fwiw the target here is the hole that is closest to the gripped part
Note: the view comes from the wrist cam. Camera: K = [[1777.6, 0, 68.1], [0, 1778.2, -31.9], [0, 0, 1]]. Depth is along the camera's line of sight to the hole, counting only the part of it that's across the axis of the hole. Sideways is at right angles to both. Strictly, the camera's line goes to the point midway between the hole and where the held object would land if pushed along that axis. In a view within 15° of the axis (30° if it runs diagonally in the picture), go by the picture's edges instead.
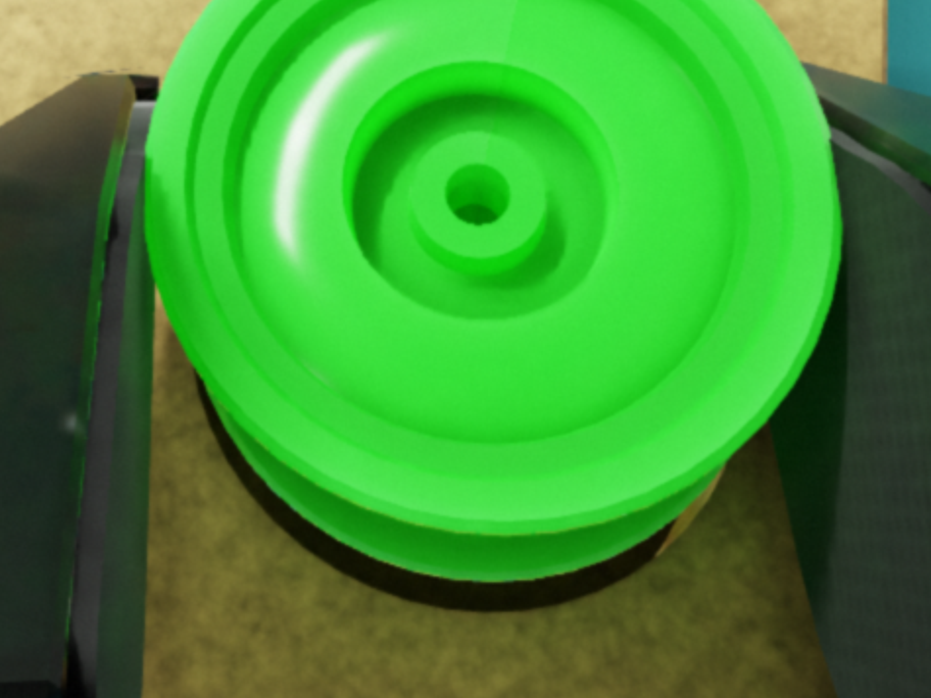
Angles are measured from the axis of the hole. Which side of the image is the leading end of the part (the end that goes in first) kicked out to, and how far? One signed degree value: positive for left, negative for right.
-4°

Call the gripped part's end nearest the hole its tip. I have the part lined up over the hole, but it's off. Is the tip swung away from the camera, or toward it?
Away from the camera.
